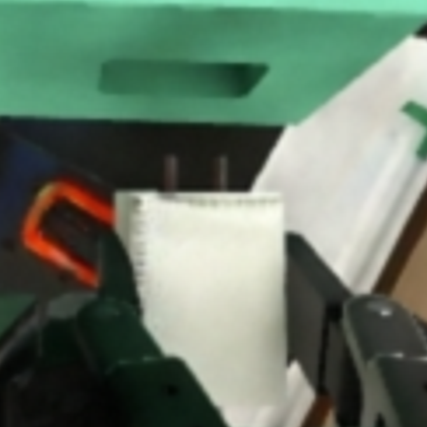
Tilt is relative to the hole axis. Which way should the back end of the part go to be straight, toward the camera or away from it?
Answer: Toward the camera, by 10.6°.

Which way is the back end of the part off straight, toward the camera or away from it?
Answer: Away from the camera, by 10.6°.

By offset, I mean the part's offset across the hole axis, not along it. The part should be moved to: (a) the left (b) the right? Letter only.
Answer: a

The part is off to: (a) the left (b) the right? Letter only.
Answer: b

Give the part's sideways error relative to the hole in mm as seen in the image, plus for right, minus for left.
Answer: +3.6 mm
